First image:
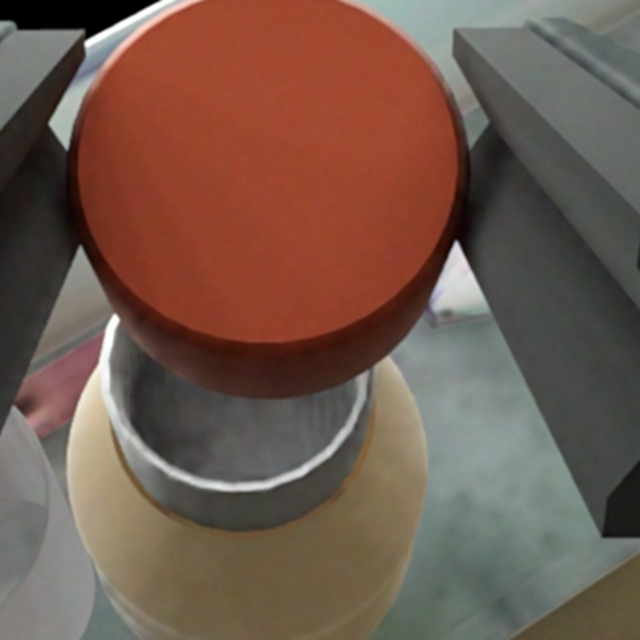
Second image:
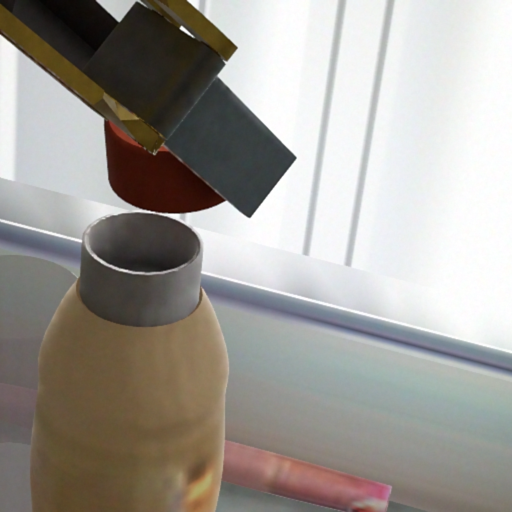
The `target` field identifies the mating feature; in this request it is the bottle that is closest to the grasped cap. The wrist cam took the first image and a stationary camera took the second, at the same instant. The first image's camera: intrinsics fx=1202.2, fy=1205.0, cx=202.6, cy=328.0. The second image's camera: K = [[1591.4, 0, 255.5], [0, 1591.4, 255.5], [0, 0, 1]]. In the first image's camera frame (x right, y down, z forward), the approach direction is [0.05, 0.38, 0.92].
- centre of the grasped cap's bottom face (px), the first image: (268, 226)
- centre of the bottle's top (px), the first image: (237, 362)
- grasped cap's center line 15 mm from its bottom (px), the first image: (266, 177)
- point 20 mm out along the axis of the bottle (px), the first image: (233, 300)
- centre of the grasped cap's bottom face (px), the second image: (177, 172)
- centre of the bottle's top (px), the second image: (143, 241)
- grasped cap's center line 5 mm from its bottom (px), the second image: (176, 158)
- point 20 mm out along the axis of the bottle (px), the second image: (147, 183)
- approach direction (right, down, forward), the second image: [-0.10, 0.83, 0.55]
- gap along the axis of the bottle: 2.3 cm
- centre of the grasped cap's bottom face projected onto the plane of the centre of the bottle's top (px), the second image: (171, 240)
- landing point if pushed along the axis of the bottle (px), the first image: (268, 308)
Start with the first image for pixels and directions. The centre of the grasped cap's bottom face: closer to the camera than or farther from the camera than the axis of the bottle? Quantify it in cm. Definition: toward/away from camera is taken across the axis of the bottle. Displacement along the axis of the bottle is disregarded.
0.7 cm farther
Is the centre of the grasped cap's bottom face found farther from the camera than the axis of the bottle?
yes
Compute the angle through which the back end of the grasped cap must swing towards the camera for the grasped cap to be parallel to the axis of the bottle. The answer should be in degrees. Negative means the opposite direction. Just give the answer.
-8.0
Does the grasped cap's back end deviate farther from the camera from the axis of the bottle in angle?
no
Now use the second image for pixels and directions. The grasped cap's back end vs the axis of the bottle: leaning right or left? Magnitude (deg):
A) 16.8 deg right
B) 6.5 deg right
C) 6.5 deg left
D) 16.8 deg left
C
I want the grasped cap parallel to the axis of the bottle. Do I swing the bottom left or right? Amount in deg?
6.5 deg left
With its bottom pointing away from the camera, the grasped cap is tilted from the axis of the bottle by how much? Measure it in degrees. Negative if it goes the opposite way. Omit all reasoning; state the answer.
4.7
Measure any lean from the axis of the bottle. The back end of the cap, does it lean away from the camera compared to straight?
No
